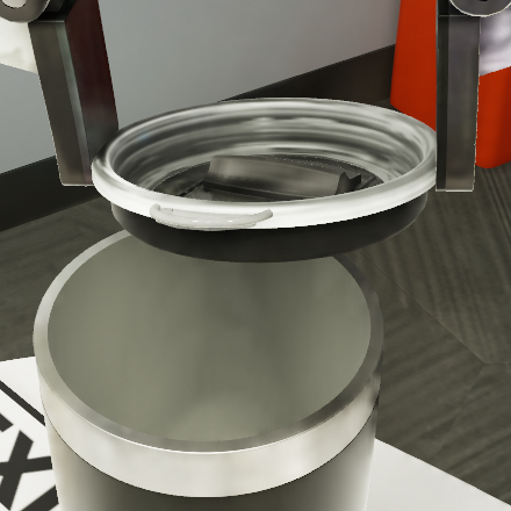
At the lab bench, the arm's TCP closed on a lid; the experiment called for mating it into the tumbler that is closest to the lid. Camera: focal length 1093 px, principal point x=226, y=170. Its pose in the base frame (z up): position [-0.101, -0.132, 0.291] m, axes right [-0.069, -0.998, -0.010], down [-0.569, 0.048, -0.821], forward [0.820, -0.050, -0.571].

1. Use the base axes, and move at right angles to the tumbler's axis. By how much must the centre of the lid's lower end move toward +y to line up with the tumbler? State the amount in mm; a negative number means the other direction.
13
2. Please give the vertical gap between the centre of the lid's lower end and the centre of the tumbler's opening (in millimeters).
18 mm
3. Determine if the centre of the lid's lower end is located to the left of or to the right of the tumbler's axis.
Right
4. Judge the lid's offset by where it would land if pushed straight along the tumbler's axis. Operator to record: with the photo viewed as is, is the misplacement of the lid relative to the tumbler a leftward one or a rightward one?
Rightward
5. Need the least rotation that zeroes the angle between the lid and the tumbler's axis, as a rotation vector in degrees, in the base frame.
[1, -16, 0]
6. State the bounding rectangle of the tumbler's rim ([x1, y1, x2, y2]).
[47, 220, 370, 441]
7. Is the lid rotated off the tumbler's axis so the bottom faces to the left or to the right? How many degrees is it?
Right, 2°
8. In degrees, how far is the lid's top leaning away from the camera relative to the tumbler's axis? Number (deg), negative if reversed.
16
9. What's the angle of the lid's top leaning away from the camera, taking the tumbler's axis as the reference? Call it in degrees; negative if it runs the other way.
16
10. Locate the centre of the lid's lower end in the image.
x=268, y=200
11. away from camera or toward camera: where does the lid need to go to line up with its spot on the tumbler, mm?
toward camera, 16 mm
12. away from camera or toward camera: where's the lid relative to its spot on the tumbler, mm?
away from camera, 16 mm
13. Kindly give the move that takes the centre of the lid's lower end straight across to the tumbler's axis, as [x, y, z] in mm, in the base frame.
[-14.6, 13.4, 0.0]
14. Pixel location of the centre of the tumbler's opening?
x=209, y=317
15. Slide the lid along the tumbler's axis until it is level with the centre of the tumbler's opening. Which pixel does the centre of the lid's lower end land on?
x=267, y=267
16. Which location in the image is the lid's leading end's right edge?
x=425, y=194
